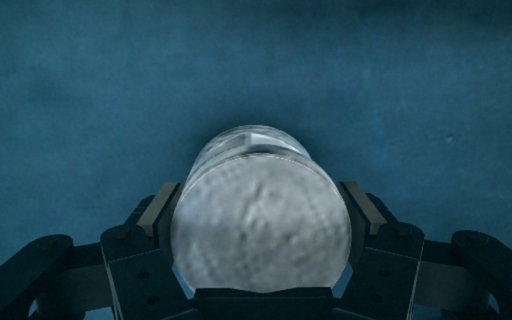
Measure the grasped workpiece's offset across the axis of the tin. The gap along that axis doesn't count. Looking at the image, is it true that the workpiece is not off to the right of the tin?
No

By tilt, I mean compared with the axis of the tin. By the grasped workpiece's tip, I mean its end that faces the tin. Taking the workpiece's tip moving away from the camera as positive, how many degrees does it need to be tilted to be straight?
-5°
